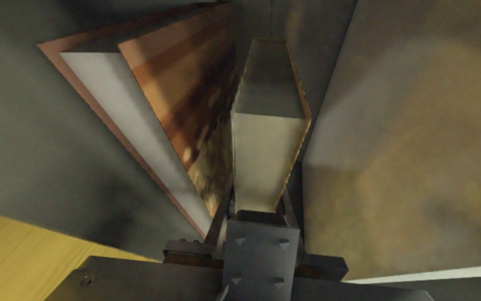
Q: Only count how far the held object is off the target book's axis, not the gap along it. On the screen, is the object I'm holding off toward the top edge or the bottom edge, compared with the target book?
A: bottom
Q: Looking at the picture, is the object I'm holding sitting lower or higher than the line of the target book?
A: lower
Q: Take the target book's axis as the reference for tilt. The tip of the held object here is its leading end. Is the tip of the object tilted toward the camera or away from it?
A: toward
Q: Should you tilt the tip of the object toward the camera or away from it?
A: away
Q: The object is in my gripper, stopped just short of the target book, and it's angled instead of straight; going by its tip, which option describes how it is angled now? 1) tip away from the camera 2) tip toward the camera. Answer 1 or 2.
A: 2
